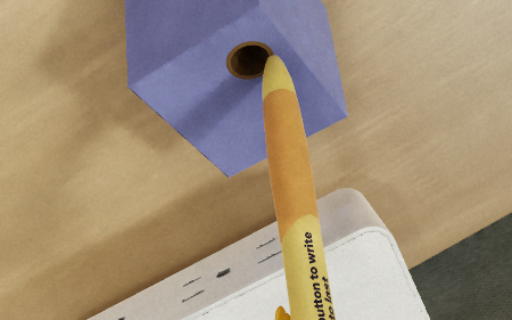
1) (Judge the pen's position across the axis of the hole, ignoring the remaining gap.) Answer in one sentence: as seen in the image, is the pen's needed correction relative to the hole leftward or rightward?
Its needed correction is leftward.
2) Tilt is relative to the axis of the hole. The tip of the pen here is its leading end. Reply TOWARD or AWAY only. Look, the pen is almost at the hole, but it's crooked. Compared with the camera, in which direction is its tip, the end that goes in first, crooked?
AWAY
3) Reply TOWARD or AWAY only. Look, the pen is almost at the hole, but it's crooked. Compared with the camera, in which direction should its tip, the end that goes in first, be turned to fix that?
TOWARD
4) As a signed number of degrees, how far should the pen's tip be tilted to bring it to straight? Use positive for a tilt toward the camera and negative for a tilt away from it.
+2°
